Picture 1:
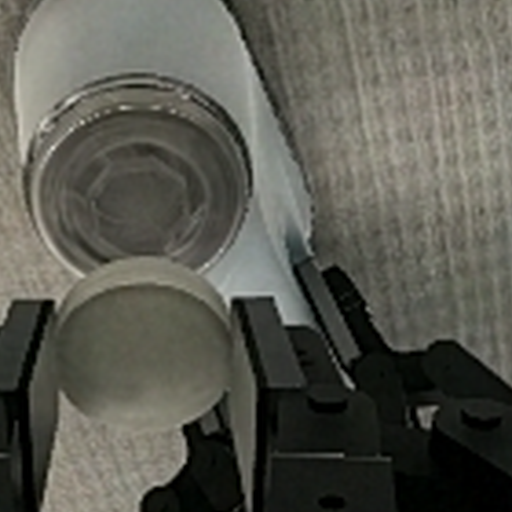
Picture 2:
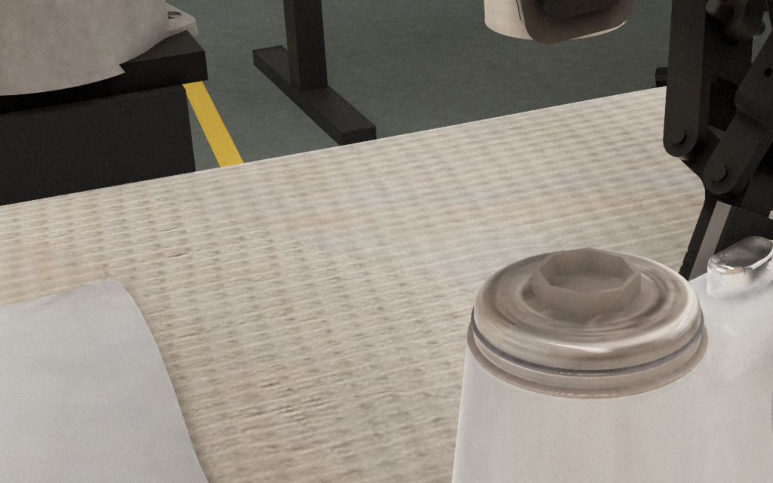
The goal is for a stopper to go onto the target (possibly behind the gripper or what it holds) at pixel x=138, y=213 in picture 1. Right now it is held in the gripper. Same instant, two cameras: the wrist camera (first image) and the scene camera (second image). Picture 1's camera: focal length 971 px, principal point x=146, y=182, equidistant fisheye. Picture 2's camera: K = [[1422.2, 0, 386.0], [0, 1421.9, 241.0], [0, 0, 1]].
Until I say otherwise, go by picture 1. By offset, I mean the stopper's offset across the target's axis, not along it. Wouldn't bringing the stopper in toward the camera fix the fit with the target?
No
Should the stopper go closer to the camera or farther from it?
Farther
